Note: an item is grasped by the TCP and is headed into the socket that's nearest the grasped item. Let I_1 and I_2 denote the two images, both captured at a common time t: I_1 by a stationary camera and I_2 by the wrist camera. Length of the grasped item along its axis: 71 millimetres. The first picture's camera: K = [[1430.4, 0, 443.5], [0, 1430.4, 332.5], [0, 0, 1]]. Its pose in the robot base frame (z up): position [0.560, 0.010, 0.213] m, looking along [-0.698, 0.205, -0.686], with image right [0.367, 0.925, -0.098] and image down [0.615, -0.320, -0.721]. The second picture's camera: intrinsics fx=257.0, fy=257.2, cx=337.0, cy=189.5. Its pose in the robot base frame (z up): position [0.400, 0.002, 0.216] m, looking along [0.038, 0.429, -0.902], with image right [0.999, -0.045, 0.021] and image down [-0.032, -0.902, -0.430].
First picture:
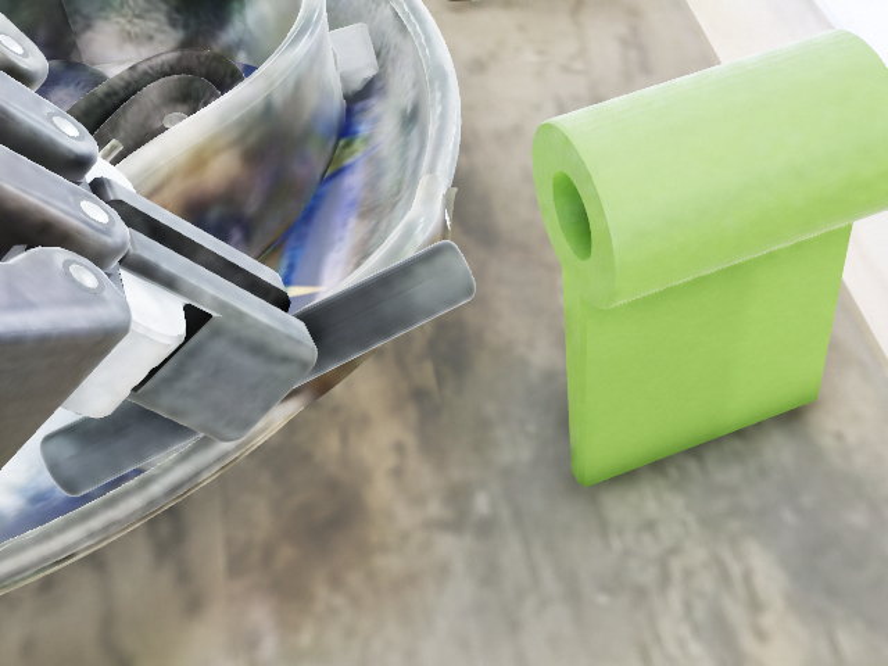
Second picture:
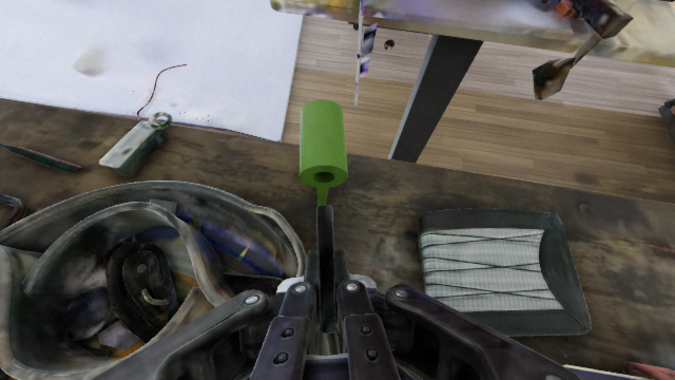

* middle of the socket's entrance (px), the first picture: (571, 216)
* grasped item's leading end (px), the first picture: (465, 265)
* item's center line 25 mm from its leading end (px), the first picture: (323, 336)
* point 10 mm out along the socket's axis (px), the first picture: (514, 235)
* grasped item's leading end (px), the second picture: (324, 205)
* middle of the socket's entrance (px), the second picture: (323, 177)
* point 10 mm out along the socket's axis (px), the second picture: (324, 191)
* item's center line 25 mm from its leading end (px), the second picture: (325, 246)
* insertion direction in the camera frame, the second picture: [-0.05, -0.90, 0.43]
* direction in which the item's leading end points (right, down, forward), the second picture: [-0.04, -0.97, 0.26]
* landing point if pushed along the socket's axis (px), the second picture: (323, 179)
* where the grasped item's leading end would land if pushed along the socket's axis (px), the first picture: (572, 229)
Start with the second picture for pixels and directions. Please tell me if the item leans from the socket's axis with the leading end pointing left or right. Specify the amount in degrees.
0.1 deg left
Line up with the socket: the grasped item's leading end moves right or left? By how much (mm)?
0.0 mm
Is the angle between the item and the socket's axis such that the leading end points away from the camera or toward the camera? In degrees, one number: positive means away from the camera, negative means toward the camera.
-10.4
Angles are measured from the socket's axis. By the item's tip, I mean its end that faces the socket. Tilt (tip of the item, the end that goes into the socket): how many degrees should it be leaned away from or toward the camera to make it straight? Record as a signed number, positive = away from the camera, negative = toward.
10.4°
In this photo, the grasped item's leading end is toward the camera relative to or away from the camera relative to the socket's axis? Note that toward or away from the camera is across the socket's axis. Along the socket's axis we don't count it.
away
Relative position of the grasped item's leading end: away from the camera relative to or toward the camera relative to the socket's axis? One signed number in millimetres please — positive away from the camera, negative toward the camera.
2.7
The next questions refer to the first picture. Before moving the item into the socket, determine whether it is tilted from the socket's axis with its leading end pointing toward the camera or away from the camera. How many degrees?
7.0 deg toward
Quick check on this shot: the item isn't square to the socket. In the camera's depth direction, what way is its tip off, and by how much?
Toward the camera, 7.0°
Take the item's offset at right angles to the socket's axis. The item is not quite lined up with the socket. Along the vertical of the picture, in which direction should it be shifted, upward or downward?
Upward
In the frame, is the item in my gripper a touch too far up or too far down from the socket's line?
down
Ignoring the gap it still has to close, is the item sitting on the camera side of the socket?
No
